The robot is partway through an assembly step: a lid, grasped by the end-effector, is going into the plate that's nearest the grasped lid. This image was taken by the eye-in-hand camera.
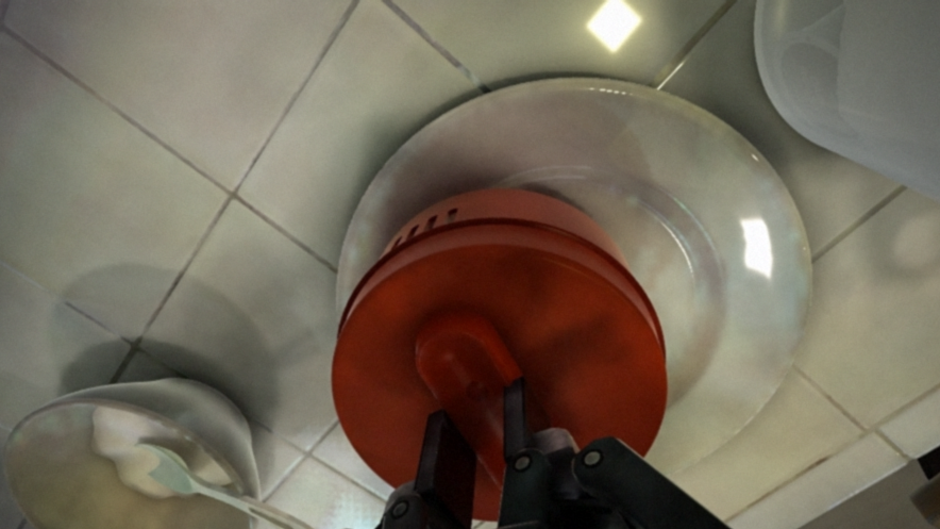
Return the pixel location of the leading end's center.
x=501, y=319

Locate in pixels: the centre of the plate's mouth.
x=562, y=331

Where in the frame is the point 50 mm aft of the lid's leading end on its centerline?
x=496, y=385

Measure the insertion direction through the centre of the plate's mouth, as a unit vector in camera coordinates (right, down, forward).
[0.07, -0.46, 0.88]

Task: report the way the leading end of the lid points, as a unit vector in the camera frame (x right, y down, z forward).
[0.07, -0.46, 0.89]

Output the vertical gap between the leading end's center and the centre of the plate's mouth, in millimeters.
5.3 mm

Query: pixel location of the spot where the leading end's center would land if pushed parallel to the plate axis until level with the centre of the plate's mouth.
x=501, y=314

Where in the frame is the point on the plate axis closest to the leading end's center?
x=563, y=337

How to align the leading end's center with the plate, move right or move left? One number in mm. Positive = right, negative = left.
27.4

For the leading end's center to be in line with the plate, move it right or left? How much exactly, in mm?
Right, 27.4 mm

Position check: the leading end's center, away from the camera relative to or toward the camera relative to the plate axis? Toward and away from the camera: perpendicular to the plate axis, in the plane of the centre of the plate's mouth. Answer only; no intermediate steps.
Toward

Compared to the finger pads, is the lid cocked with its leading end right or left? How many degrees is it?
Left, 1°

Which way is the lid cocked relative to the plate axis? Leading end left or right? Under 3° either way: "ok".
ok
